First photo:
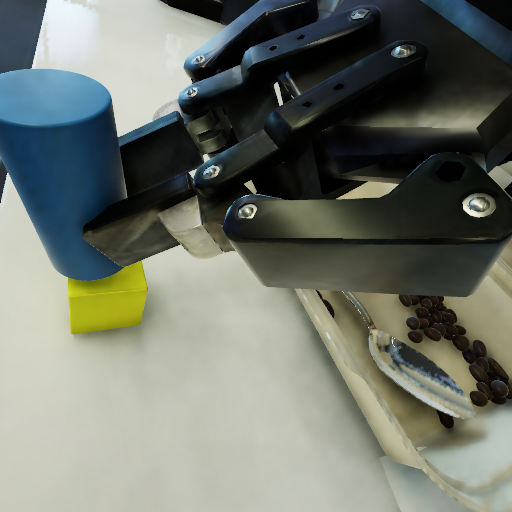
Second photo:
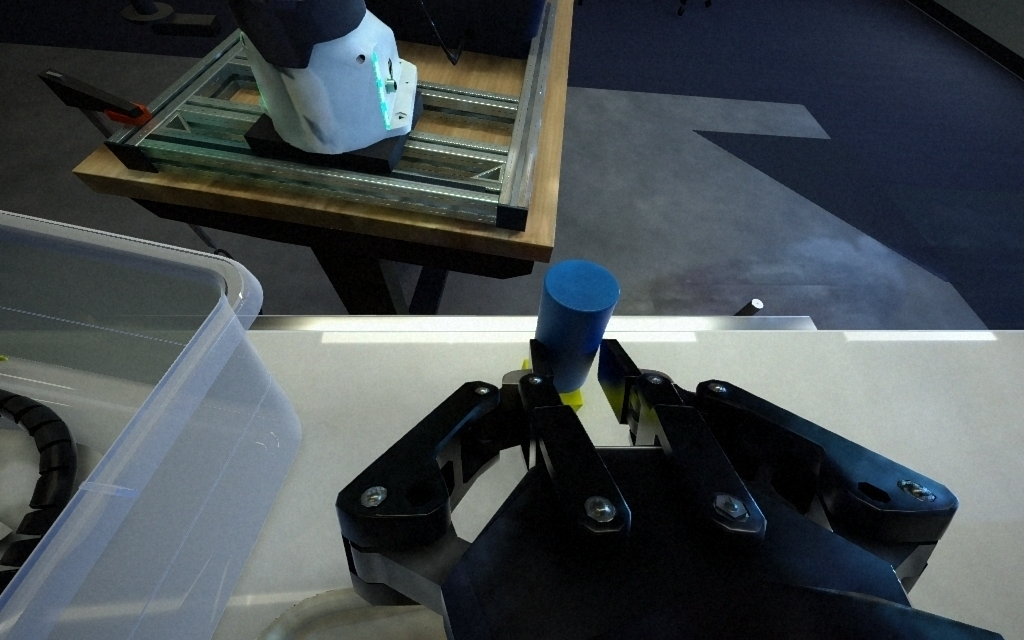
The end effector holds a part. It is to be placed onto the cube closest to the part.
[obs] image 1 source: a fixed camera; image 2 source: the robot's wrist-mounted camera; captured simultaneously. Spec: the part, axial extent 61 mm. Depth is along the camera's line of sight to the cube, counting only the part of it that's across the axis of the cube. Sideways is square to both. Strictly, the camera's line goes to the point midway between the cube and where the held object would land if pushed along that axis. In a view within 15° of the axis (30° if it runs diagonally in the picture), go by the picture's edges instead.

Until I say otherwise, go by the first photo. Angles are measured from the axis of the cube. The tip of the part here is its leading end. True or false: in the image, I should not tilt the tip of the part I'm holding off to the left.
False

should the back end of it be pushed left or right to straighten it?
right

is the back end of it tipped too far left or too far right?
left

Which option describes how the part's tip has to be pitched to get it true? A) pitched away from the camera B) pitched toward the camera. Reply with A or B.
B

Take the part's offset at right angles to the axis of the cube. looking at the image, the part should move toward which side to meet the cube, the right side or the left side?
the right side

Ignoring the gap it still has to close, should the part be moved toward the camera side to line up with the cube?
Yes

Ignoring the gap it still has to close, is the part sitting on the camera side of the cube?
No
